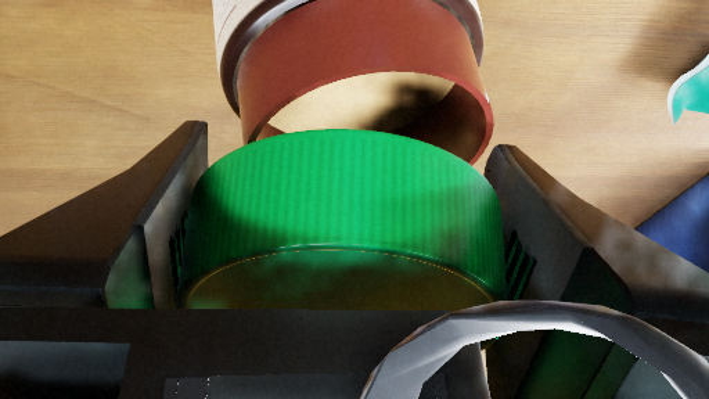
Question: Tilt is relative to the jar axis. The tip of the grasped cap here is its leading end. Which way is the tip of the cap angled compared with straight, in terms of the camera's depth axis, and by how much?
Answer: Away from the camera, 3°

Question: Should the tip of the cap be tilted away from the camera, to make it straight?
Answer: No

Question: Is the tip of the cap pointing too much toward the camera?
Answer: No

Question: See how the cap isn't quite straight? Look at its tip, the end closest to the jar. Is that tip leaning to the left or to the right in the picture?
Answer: Right

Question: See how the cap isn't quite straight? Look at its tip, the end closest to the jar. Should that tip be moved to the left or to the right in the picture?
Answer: Left

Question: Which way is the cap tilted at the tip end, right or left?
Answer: Right

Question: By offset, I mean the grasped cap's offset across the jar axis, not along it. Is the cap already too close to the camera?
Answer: Yes

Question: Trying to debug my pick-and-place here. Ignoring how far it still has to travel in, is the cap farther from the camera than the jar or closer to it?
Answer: Closer

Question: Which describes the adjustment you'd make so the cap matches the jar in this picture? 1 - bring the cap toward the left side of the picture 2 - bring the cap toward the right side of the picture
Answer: 2

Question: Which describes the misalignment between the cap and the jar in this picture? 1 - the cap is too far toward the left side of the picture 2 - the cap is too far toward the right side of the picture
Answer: 1

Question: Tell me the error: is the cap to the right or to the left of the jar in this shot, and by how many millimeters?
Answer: To the left, 9 millimeters
